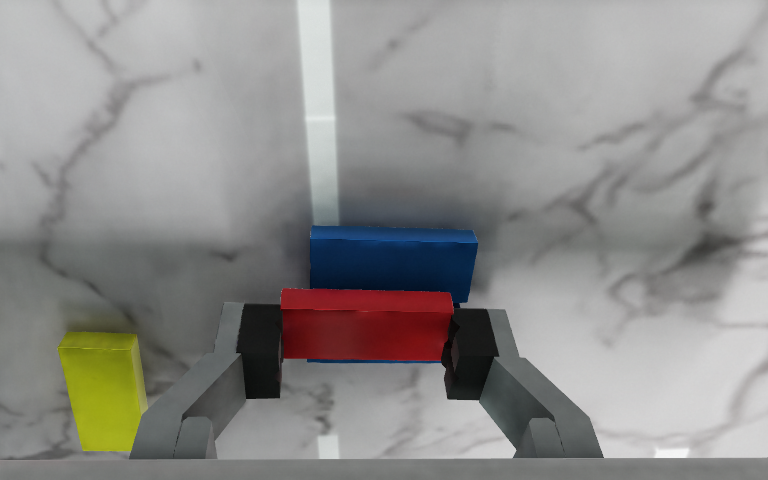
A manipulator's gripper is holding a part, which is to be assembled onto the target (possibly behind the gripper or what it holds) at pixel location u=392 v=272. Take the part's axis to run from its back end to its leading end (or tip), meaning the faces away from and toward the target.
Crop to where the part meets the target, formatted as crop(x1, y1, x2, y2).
crop(200, 60, 600, 460)
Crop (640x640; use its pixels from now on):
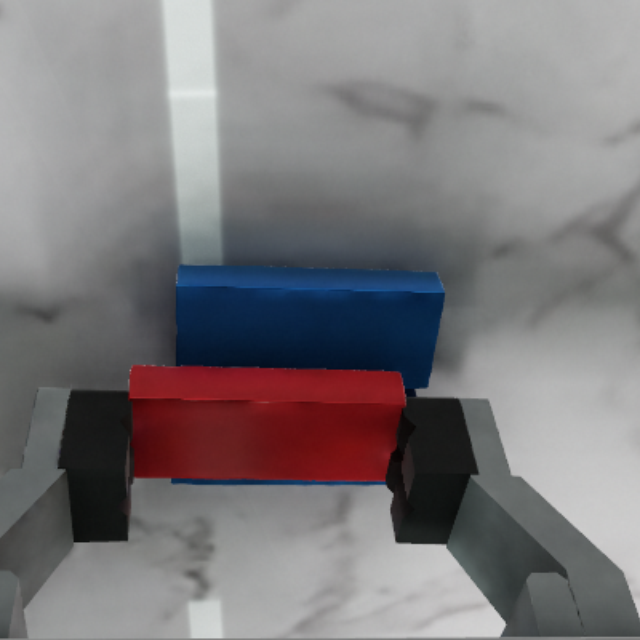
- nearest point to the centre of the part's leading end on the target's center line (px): (310, 357)

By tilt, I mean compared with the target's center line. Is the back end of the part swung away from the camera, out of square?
Yes

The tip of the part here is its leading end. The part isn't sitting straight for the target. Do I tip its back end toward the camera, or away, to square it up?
Toward

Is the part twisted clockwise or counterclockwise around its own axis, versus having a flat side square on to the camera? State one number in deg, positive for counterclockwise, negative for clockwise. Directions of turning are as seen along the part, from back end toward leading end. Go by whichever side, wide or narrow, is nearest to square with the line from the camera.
-5.6

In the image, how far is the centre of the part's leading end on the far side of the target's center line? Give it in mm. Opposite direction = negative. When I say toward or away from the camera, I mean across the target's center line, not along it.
9.5
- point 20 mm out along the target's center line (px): (318, 419)
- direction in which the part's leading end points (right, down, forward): [-0.05, -0.65, 0.76]
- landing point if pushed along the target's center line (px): (262, 390)
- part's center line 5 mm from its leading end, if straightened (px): (265, 428)
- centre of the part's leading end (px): (263, 408)
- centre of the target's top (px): (308, 340)
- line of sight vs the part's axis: 48.0 degrees

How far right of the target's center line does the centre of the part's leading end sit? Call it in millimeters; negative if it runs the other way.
-8.3

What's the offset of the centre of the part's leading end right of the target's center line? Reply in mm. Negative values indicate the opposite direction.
-8.3
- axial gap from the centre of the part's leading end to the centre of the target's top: 4.7 mm

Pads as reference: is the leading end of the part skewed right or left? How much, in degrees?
0.1 degrees right
